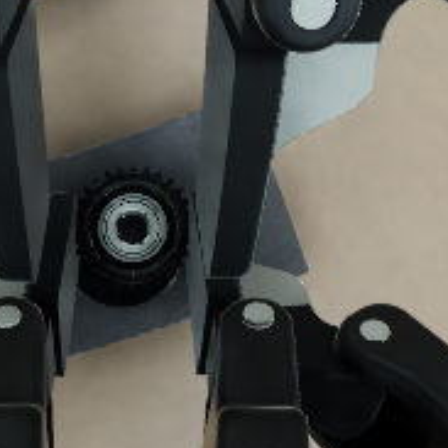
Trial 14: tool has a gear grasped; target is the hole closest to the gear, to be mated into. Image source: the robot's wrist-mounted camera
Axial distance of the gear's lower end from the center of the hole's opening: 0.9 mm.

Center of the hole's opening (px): (122, 249)
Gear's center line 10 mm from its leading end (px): (132, 227)
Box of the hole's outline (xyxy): [61, 189, 183, 309]
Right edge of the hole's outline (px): (183, 247)
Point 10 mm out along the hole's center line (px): (122, 250)
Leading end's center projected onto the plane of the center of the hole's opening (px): (132, 229)
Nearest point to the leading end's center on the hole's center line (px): (122, 249)
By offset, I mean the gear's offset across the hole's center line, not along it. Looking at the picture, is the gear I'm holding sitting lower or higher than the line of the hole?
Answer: higher
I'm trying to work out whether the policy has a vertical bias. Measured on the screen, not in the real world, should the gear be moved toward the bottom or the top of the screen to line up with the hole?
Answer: Bottom
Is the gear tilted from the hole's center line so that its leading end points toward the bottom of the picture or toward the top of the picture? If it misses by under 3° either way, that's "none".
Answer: none
